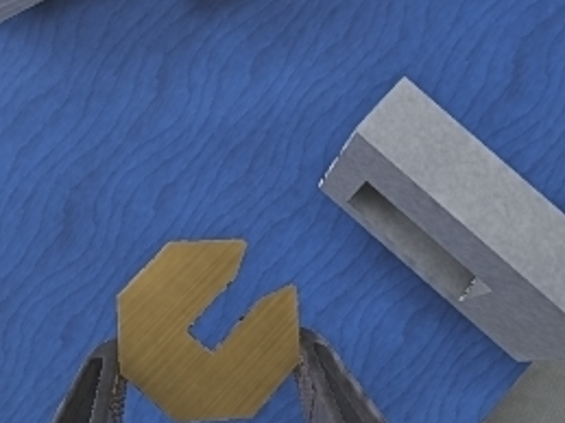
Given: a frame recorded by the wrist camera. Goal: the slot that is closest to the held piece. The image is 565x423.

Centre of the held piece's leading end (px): (265, 267)
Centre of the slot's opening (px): (415, 243)
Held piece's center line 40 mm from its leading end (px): (162, 382)
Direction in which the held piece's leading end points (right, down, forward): [0.66, -0.74, 0.14]
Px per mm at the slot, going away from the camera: 1.9
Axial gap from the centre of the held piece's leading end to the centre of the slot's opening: 0.0352 m
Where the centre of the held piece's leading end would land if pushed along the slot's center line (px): (345, 179)

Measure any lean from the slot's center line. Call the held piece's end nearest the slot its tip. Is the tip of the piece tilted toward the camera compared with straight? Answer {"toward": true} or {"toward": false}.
{"toward": true}

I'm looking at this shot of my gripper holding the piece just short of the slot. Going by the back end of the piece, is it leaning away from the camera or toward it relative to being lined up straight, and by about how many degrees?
Away from the camera, 5.2°

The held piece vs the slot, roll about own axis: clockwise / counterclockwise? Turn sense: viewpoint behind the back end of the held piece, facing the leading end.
Clockwise

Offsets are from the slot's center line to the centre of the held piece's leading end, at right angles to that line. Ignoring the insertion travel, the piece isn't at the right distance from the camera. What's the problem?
It's too close to the camera.

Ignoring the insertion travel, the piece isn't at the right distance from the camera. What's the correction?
Move it farther from the camera.
